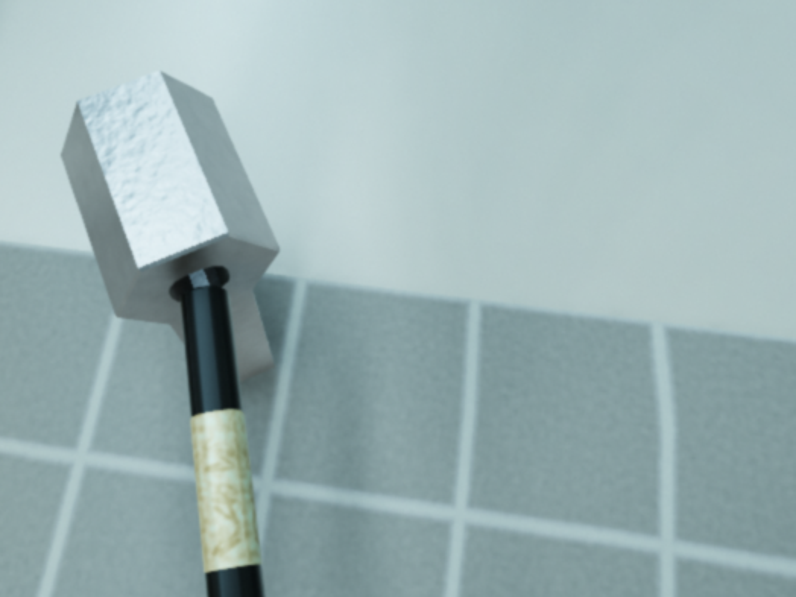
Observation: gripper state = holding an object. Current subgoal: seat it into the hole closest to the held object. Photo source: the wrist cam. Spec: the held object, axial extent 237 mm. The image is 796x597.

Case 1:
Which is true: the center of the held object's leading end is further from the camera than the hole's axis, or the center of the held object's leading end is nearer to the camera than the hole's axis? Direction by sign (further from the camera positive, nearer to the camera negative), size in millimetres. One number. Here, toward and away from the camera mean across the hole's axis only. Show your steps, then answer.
Leading end at (204, 292), hole at (199, 284)
Gap along the axis ≈ 2.9 mm
Pushed straight in, it lands at (198, 276)
Its miss has a component of 7.4 px nearer to the camera
Scale that way ≈ 2.68 px/mm
Offset = 7.4 / 2.68 = 2.8 mm
So: -2.8

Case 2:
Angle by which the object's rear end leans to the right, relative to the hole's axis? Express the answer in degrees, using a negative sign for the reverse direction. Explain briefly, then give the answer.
Leading end at (204, 292)
30 mm back along its center line: (225, 496)
If it were straight, that would be at (278, 479)
The difference has a component of 55.6 px to the left
At about 7.43 px/mm, that's 55.6 / 7.43 = 7.5 mm
Its rear end leans asin(7.5 / 30) = 14° that way, so its leading end points to the right
So: -14
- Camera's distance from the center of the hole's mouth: 13.1 cm
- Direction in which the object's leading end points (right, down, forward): [-0.15, -0.91, 0.39]
